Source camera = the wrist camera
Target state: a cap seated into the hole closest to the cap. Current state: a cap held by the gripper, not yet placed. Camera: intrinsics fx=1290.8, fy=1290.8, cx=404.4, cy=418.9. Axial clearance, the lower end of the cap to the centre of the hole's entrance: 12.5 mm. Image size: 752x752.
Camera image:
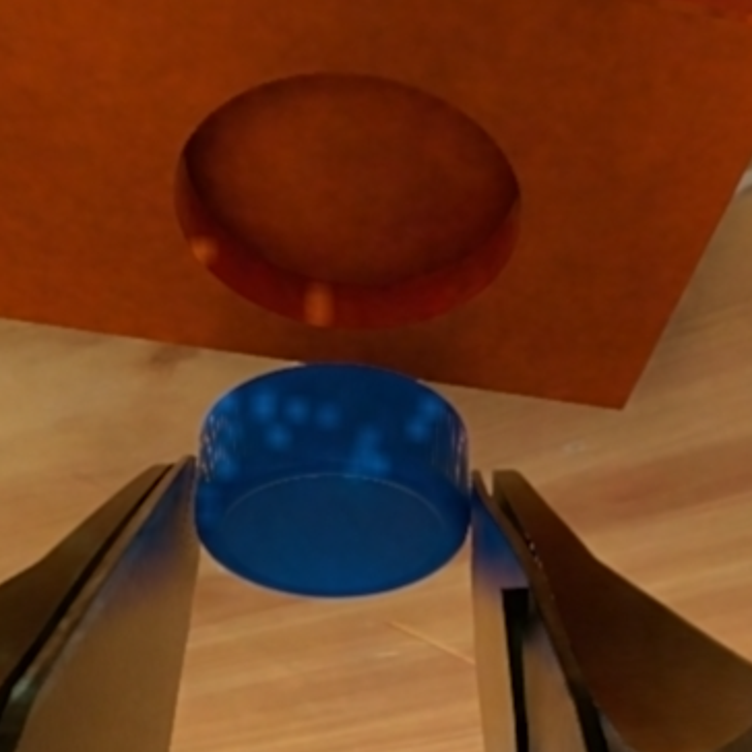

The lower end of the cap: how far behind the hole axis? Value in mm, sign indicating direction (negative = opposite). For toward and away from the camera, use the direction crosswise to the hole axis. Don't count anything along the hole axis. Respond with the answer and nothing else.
24
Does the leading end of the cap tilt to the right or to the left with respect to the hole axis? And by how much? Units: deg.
left, 4 deg
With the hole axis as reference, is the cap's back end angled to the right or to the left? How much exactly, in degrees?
right, 4 deg
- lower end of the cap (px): (334,446)
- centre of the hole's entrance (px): (347,215)
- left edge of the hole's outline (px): (173,195)
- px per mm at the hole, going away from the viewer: 7.0
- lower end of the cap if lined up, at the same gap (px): (337,304)
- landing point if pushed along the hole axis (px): (343,361)
